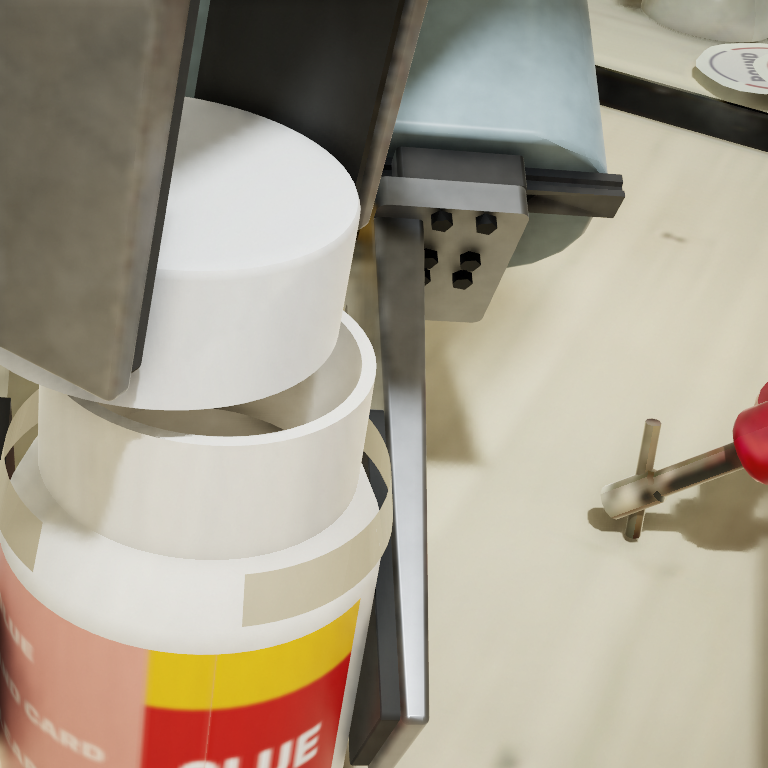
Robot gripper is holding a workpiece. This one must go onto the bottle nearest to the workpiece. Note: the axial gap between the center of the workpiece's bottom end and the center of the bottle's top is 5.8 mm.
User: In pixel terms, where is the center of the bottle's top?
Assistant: [211, 345]
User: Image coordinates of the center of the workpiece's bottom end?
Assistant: [149, 300]
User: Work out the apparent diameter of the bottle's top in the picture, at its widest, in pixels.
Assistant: 338 px
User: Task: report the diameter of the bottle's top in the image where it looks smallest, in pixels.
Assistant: 175 px
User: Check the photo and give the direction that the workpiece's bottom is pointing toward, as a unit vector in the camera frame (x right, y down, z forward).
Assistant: [-0.17, 0.83, 0.53]
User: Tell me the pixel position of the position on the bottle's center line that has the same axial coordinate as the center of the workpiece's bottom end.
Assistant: [214, 310]
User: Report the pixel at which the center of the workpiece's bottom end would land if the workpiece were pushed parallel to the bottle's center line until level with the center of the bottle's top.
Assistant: [147, 336]
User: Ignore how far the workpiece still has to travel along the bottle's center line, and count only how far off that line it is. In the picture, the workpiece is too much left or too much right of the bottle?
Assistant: Too much left
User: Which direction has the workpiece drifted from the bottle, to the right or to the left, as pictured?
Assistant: It has drifted to the left.
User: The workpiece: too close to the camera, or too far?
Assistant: Too far
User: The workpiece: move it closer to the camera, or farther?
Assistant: Closer
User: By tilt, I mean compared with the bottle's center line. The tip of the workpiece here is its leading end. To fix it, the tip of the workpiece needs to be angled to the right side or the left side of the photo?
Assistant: It needs to be angled to the right side.
